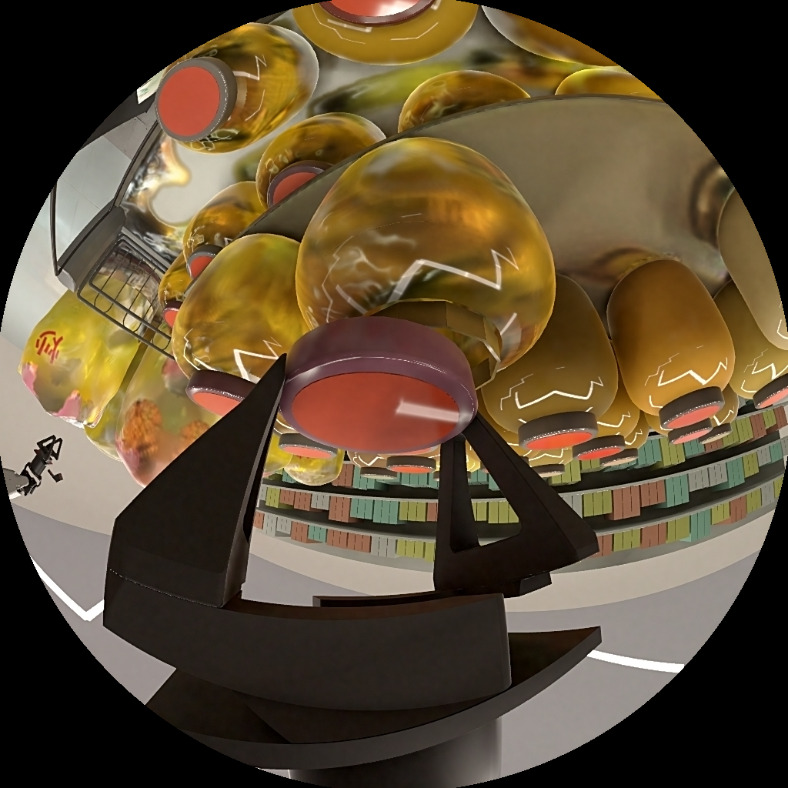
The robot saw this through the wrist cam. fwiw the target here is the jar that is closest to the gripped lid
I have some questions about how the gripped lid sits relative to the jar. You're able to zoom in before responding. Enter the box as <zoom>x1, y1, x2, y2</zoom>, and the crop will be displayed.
<zoom>220, 190, 600, 570</zoom>
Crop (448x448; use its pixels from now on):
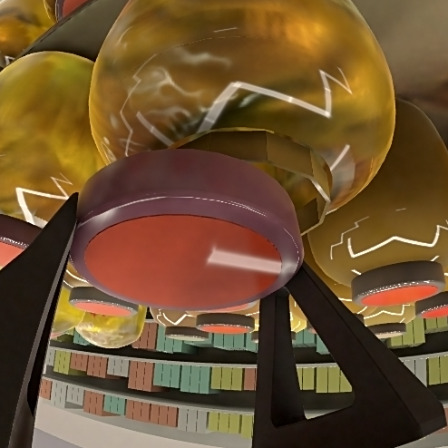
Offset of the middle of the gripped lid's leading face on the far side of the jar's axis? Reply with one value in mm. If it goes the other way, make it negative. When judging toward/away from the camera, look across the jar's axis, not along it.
-5.5
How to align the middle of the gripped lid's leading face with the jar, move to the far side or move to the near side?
far side
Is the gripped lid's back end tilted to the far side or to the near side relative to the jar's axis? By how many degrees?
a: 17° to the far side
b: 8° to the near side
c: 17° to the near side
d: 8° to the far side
b
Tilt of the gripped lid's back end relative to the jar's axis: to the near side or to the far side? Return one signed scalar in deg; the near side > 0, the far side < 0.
8
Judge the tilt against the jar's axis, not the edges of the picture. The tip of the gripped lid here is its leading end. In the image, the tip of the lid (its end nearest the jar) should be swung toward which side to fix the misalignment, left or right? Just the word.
right
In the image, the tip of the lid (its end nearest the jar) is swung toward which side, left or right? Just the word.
left
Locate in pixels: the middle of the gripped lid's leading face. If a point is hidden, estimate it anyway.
x=184, y=232
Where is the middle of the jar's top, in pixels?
x=242, y=212
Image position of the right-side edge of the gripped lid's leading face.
x=293, y=233
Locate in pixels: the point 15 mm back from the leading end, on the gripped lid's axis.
x=182, y=273
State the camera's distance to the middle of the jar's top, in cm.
11.5 cm
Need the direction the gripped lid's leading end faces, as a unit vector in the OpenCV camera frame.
[0.00, -0.85, 0.53]
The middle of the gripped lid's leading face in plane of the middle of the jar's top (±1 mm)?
no
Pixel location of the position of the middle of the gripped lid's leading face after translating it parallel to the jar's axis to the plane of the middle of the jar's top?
x=187, y=201
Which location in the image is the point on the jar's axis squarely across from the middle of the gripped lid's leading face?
x=242, y=242
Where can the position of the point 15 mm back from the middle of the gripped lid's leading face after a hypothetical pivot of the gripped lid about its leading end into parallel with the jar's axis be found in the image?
x=180, y=276
